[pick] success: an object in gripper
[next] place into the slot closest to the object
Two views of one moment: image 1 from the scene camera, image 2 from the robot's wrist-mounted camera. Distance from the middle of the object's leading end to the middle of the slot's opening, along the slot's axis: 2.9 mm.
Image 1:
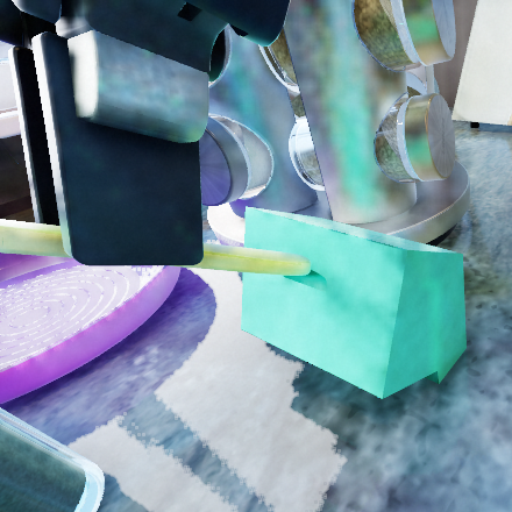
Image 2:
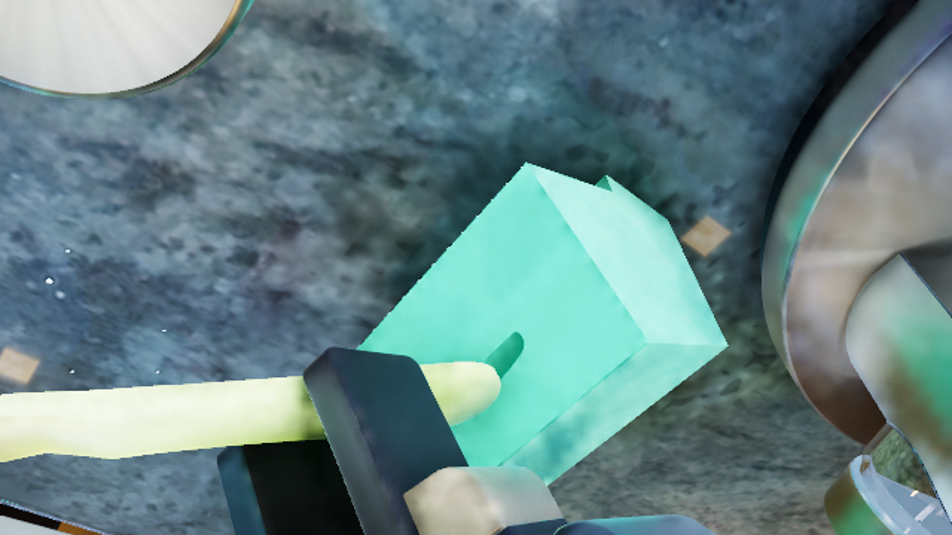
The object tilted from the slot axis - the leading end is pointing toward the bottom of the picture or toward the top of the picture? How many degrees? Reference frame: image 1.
4 degrees down
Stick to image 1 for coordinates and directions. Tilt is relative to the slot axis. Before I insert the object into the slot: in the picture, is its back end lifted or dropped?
Lifted
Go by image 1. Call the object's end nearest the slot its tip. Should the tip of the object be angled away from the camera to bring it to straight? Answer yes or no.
yes
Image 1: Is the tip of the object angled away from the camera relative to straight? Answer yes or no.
no
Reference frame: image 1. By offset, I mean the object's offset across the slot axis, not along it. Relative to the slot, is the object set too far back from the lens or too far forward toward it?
Too far forward toward the lens, 4 mm.
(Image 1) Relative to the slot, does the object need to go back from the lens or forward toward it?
Back from the lens, 4 mm.
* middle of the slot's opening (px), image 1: (303, 275)
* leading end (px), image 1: (303, 263)
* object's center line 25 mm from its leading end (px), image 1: (230, 256)
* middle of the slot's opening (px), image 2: (491, 370)
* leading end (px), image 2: (485, 397)
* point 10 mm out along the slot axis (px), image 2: (461, 370)
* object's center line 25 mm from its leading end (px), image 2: (409, 404)
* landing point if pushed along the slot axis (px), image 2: (493, 396)
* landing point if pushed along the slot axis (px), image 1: (310, 263)
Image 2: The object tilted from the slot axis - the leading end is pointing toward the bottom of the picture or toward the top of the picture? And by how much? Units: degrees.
1 degree up
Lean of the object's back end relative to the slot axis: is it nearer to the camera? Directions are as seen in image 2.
yes
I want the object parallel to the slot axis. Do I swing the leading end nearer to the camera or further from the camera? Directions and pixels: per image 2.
nearer
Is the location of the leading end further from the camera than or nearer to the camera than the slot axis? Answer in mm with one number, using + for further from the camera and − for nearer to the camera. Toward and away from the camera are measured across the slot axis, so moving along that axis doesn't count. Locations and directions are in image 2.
0
